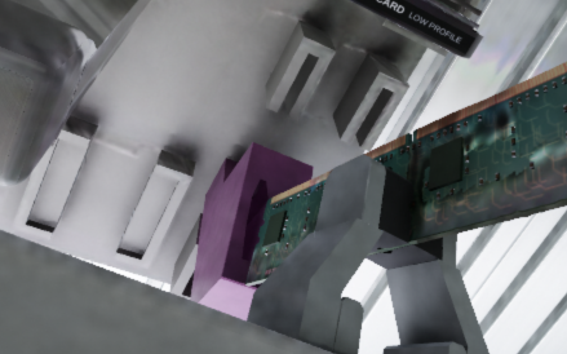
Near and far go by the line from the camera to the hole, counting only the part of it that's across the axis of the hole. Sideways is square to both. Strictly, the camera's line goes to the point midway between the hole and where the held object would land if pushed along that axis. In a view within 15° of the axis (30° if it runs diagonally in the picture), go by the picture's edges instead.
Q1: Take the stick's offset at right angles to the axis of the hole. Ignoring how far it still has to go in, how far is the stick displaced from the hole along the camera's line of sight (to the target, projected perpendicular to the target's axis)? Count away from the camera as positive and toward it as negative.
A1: -9.7 mm

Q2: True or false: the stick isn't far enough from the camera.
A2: True

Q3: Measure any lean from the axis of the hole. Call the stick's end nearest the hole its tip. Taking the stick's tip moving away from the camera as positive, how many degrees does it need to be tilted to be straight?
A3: -6°

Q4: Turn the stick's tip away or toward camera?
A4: toward

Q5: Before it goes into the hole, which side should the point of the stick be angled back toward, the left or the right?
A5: It should be angled back toward the right.
